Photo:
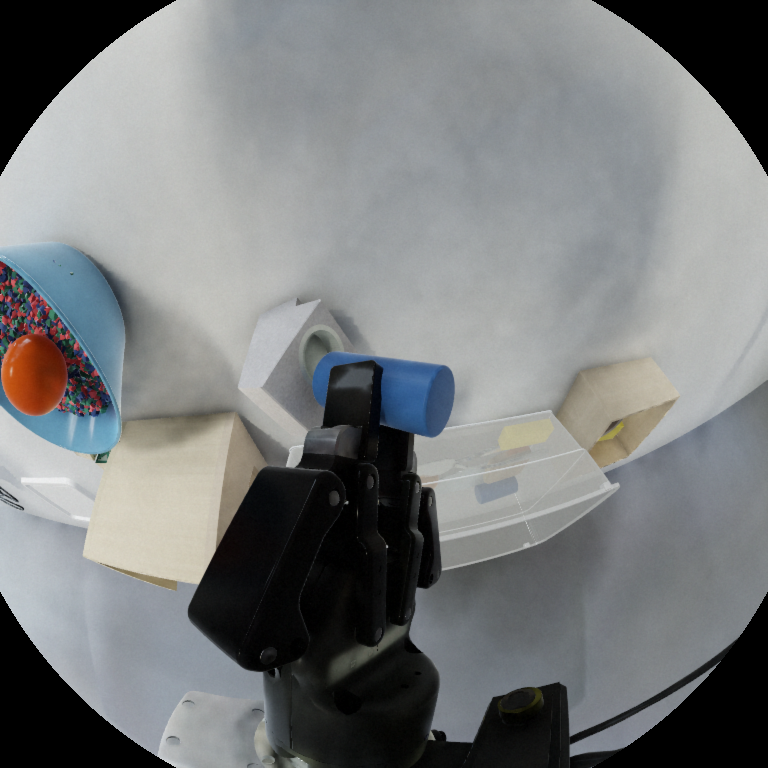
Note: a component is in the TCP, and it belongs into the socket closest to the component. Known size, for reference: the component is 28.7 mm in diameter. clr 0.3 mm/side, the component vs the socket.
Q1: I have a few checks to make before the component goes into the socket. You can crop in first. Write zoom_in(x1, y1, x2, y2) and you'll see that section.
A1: zoom_in(250, 270, 480, 500)
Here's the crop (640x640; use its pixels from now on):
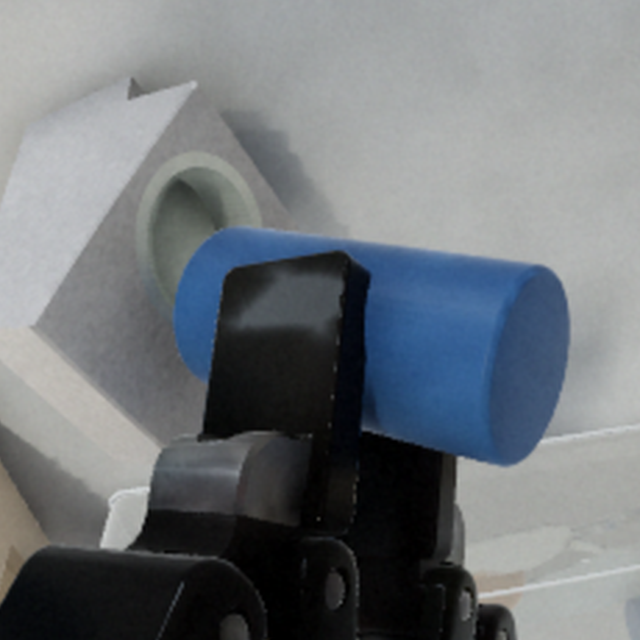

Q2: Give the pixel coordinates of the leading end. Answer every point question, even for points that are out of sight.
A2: (230, 306)

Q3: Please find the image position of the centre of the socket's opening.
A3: (205, 244)

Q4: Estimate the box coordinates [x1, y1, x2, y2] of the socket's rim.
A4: [147, 166, 255, 322]

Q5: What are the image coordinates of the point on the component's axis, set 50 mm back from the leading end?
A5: (485, 358)

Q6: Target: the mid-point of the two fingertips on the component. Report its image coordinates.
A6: (352, 309)

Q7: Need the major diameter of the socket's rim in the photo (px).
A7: 156 px

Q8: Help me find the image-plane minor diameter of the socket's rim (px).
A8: 108 px

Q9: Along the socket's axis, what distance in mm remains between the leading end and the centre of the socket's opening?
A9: 9.4 mm

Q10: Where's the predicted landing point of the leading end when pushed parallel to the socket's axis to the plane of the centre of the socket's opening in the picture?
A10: (192, 307)

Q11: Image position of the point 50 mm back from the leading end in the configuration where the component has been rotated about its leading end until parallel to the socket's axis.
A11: (492, 298)

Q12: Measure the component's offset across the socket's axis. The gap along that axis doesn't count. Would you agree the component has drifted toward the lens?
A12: Yes

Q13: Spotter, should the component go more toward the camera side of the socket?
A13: No

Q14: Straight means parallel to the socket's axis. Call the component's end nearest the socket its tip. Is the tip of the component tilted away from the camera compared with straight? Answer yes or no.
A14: yes

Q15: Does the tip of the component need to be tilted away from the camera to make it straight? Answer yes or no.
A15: no

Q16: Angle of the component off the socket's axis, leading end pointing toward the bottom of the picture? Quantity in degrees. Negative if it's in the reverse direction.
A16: -9.7

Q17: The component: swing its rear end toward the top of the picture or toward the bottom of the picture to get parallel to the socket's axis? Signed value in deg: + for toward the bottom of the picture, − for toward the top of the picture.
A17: -9.7
